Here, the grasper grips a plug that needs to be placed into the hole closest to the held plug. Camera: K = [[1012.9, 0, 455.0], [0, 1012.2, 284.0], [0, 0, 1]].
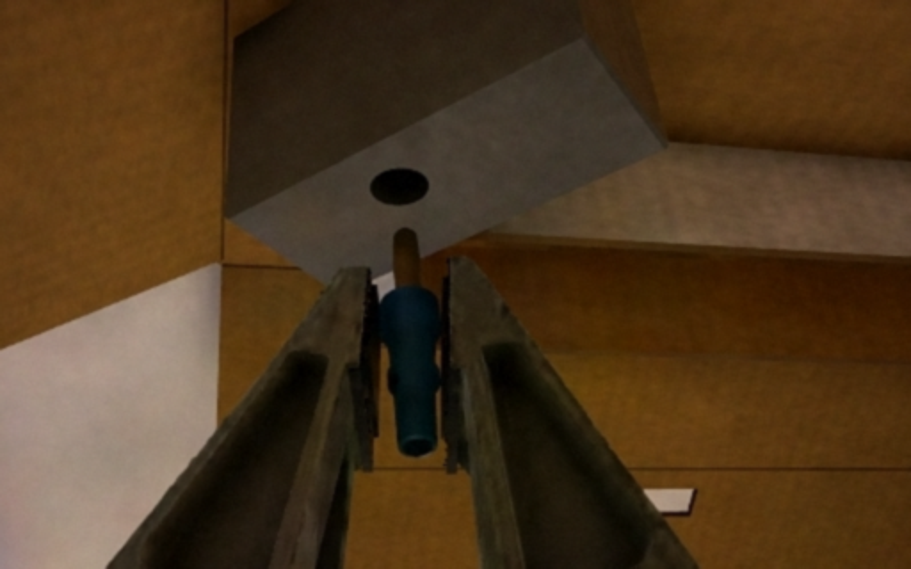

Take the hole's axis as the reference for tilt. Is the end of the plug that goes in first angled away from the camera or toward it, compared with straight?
away

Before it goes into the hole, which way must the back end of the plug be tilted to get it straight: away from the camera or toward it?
The back end must be tilted 10° away from the camera.

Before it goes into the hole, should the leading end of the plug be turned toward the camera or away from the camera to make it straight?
toward

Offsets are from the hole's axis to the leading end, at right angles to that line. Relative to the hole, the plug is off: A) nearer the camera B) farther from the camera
B
